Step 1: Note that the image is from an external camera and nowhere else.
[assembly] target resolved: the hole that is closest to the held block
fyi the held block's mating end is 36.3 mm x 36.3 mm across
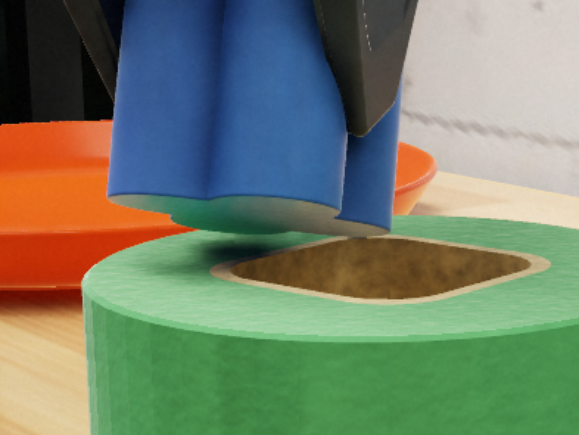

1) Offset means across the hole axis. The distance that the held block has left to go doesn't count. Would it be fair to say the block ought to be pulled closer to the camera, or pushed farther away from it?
pulled
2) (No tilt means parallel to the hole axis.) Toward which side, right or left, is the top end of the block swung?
right
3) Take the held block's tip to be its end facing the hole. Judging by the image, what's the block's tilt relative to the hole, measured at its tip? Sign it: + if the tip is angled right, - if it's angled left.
-6°
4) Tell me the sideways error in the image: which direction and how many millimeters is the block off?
Left, 19.3 mm
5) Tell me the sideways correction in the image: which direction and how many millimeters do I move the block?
Right, 19.3 mm
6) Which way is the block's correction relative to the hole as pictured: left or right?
Right
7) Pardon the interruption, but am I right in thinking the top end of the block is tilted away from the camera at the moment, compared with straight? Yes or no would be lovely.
Yes
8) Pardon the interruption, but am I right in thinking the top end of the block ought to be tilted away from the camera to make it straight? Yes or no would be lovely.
No
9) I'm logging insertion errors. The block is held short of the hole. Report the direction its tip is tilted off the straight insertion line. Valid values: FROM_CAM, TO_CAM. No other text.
TO_CAM
